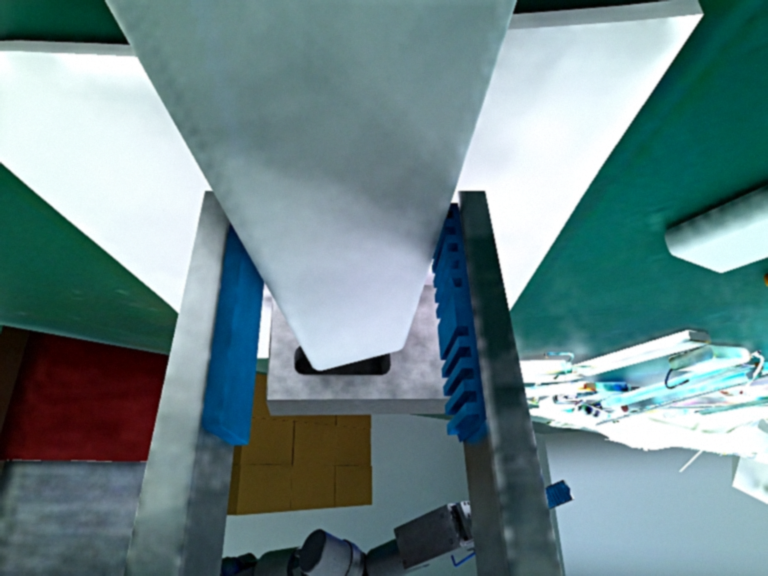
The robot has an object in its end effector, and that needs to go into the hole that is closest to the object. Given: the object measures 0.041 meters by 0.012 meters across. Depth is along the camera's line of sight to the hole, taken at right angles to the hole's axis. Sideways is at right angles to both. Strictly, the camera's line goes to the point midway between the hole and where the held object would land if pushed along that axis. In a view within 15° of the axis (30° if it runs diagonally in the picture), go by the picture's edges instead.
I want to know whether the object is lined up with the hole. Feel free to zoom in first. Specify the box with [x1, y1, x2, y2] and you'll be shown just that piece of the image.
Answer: [240, 120, 580, 460]
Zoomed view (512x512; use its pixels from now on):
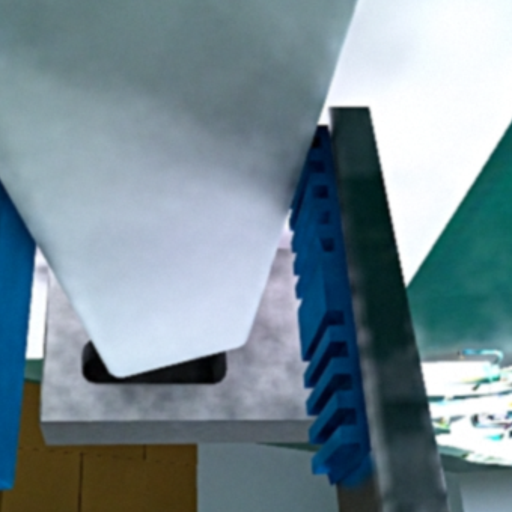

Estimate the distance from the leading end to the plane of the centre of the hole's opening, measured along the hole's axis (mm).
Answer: 9 mm

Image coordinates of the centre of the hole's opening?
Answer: [155, 361]

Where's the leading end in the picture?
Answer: [176, 341]

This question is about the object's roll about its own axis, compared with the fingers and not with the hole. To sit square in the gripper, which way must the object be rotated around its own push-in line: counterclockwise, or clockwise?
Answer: It must be rotated clockwise, by 13.4 degrees.

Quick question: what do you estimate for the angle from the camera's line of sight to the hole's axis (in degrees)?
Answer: 15.0°

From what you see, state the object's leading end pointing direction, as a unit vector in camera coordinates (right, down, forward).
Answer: [-0.04, 0.35, 0.93]

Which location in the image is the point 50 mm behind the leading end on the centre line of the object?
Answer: [172, 286]

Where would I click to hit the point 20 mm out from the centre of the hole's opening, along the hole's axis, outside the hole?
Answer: [162, 342]

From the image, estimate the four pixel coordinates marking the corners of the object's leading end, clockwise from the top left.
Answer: [100, 339], [240, 304], [252, 343], [109, 380]

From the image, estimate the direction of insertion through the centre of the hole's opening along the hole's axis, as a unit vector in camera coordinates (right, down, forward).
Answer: [-0.18, 0.39, 0.91]

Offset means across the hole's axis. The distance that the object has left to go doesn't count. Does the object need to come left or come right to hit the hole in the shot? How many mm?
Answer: Left, 3 mm

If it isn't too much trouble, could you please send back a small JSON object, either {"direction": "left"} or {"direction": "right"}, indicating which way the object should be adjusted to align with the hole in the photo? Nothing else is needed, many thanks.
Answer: {"direction": "left"}

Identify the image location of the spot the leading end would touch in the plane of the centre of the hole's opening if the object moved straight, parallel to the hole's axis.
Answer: [172, 349]

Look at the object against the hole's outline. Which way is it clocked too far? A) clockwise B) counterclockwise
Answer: B

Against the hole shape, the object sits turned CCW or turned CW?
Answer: CCW

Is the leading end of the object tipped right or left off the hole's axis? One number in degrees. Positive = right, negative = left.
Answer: 6.8

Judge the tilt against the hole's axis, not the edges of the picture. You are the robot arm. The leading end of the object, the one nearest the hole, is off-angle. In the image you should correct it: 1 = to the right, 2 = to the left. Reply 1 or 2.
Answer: 2

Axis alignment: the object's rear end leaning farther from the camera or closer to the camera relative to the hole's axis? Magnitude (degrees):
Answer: Closer, 5.1°

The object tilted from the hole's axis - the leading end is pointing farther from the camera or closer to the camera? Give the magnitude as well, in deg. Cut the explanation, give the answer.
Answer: Farther, 5.1°

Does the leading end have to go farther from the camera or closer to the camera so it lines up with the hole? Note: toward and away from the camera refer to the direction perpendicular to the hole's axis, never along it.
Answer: Closer

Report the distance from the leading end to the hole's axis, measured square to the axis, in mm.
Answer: 6 mm
